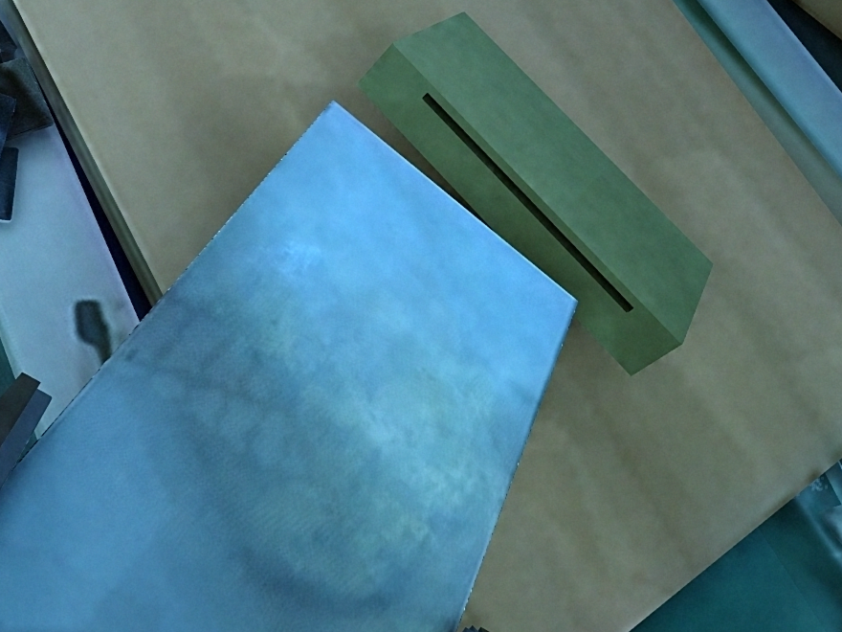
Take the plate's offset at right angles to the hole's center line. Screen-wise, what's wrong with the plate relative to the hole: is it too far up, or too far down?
It's too far up on the screen.

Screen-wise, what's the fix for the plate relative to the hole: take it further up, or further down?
Take it further down on the screen.

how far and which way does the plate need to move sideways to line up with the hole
9.3 mm right

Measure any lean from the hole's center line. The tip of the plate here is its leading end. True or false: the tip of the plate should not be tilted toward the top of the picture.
True

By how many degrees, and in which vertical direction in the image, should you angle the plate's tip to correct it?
15.1° down

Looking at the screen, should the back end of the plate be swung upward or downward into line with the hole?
upward

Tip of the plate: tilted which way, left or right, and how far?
2.8° to the left

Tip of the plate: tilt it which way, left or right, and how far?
2.8° to the right
